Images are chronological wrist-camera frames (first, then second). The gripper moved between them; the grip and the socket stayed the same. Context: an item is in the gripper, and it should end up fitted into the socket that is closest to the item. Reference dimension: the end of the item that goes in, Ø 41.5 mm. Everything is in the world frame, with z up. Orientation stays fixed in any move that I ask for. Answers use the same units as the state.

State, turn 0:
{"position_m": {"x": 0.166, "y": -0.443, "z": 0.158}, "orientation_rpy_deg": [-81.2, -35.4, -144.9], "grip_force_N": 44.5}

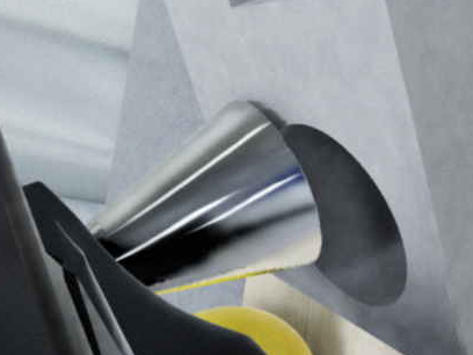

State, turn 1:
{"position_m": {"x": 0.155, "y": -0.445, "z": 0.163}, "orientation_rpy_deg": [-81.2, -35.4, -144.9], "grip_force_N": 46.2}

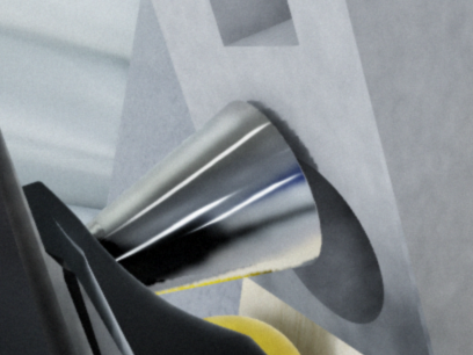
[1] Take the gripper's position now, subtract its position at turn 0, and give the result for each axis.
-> {"x": -0.011, "y": -0.002, "z": 0.005}
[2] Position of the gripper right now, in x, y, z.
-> {"x": 0.155, "y": -0.445, "z": 0.163}
